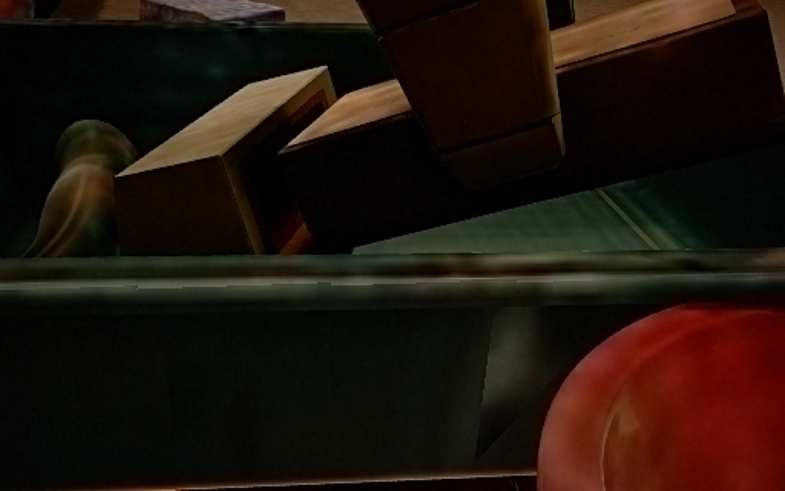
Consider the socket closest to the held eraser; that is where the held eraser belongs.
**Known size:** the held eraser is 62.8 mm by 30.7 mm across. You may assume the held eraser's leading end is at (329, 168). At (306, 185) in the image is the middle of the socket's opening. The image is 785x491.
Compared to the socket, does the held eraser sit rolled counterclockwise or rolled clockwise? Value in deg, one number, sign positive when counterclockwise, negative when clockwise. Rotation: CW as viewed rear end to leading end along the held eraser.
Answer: 0

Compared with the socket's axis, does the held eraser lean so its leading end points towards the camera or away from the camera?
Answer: away

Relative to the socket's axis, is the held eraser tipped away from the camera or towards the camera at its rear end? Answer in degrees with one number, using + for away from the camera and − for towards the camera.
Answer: -3

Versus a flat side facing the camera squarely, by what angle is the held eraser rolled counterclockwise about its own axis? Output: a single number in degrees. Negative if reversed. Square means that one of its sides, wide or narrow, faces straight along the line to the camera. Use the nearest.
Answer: +13
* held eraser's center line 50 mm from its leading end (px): (488, 124)
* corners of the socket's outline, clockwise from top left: (247, 167), (320, 99), (351, 199), (288, 288)
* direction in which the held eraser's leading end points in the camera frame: [-0.91, 0.22, 0.36]
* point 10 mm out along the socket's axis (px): (337, 179)
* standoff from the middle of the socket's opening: 8.1 mm
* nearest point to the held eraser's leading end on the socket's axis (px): (331, 180)
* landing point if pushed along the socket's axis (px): (304, 173)
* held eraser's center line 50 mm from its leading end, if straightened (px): (493, 135)
